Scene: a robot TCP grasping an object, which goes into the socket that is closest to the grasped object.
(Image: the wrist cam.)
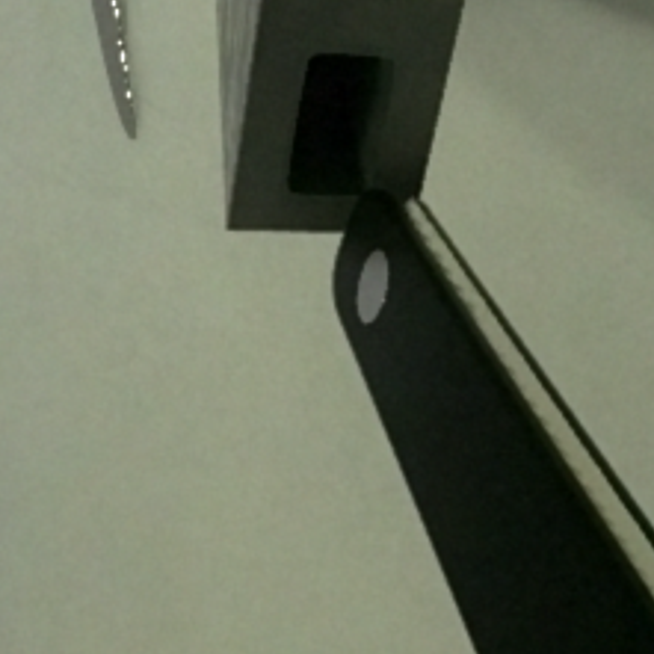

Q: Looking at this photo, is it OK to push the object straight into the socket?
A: No. Tilt the object's tail end 8 degrees to the left and 10 degrees further from the camera, pivoting on its leading end. Twist it 14 degrees anticlockwise, as seen from its tail end. Shift the object 11.2 mm nearer to the camera. Then guide it straight in.
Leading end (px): (365, 228)
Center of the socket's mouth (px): (340, 127)
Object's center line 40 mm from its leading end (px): (524, 522)
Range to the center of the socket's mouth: 9.8 cm
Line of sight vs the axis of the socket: 34 degrees
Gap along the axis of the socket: 2.6 mm
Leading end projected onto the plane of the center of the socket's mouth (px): (361, 212)
